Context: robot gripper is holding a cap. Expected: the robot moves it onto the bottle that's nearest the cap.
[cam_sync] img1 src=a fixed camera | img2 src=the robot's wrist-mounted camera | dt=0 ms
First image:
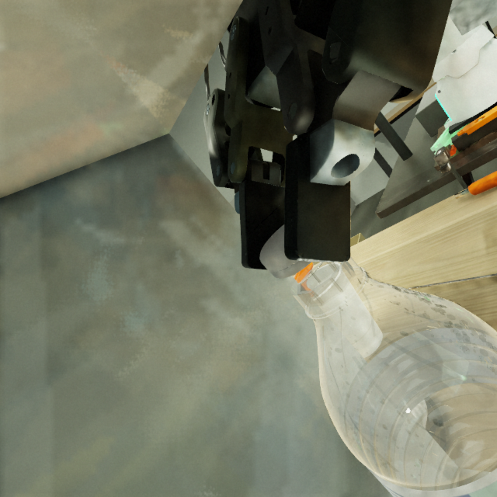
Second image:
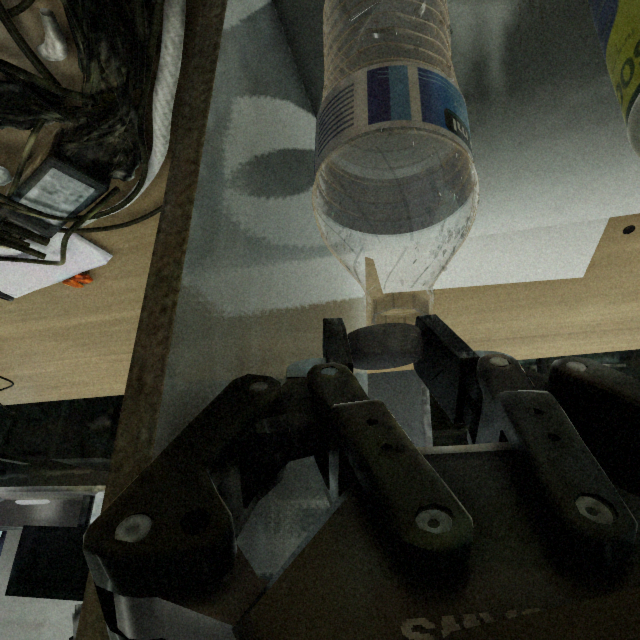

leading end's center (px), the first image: [300, 253]
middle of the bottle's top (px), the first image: [319, 274]
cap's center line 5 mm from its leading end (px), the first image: [291, 243]
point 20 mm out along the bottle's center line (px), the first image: [282, 231]
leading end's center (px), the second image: [381, 335]
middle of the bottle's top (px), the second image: [399, 319]
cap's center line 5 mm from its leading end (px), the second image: [383, 349]
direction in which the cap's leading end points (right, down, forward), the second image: [-0.08, -0.94, 0.33]
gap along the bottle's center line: 8.2 mm
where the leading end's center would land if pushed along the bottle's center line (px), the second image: [380, 313]
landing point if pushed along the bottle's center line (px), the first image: [313, 269]
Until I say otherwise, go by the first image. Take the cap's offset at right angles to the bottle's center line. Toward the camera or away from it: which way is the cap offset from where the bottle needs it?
Away
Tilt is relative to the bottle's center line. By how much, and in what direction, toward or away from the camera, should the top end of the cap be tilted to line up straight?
9° away from the camera
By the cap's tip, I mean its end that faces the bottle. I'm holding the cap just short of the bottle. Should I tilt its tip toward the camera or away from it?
Toward the camera.
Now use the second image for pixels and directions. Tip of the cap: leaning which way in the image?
Left
